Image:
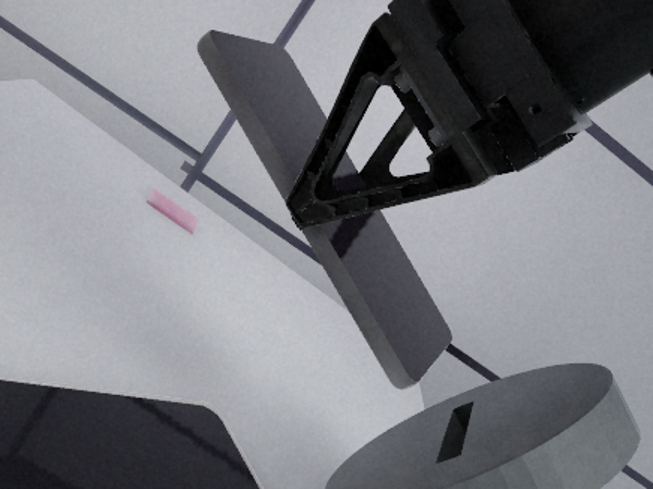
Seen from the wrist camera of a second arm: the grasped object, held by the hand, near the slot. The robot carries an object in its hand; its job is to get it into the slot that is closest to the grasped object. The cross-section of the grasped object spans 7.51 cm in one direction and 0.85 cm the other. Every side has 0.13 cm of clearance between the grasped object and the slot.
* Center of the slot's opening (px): (456, 429)
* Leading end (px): (429, 364)
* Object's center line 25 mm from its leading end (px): (401, 316)
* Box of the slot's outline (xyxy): [435, 400, 474, 464]
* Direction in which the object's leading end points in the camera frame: [0.51, 0.86, 0.01]
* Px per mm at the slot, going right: 2.2
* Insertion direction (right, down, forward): [0.45, 0.89, 0.02]
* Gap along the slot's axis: 32 mm
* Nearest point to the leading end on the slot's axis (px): (425, 366)
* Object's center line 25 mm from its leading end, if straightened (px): (404, 315)
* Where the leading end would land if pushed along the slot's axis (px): (461, 427)

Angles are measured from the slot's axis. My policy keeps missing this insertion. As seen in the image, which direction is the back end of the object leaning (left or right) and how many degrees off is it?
Left, 3 degrees

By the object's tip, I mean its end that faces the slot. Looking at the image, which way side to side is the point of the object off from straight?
Right

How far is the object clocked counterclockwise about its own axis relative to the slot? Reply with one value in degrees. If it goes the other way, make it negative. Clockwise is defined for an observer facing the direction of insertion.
-8

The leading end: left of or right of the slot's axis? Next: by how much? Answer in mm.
2 mm right

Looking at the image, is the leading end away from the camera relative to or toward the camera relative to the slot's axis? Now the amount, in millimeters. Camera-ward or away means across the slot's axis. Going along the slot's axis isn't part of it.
Unclear from this view: probably between 8 mm toward and 3 mm away. I'd look again from closer, or from another side.
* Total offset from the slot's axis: 2 mm
